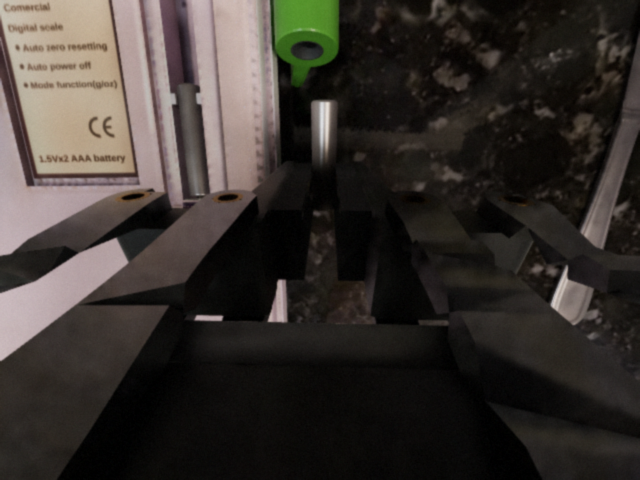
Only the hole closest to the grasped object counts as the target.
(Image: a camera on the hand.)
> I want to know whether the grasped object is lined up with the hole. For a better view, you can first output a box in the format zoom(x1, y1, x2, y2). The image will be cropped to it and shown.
zoom(210, 0, 450, 240)
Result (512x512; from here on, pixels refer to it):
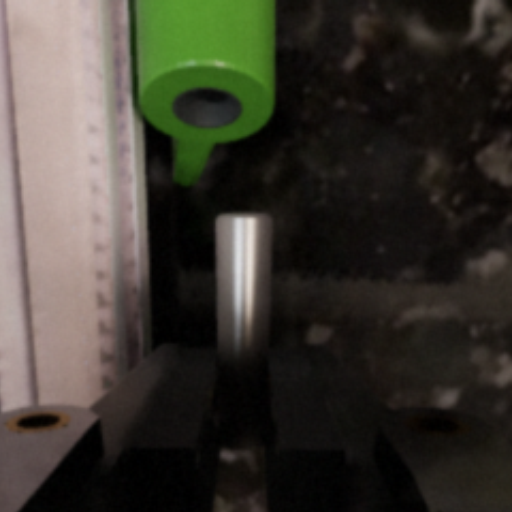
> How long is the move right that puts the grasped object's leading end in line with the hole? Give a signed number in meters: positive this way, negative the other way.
-0.0066
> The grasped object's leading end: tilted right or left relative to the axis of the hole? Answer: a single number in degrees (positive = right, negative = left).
0.0
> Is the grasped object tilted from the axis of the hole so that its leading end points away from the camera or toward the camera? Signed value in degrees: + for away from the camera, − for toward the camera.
-14.1
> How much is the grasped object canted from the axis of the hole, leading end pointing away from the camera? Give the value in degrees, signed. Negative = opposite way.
-14.1
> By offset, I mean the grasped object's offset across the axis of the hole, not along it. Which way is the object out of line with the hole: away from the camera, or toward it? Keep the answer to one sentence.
It is out of line toward the camera.
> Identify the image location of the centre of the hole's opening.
[207, 109]
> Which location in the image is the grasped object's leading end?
[244, 214]
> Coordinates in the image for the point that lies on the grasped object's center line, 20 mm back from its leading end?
[243, 330]
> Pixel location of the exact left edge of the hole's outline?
[175, 109]
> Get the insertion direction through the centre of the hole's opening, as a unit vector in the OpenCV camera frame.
[0.00, -0.98, -0.19]
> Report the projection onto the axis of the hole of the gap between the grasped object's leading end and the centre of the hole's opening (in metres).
0.0177
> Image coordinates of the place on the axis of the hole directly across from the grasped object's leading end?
[208, 217]
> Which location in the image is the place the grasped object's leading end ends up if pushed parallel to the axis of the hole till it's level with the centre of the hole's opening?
[244, 103]
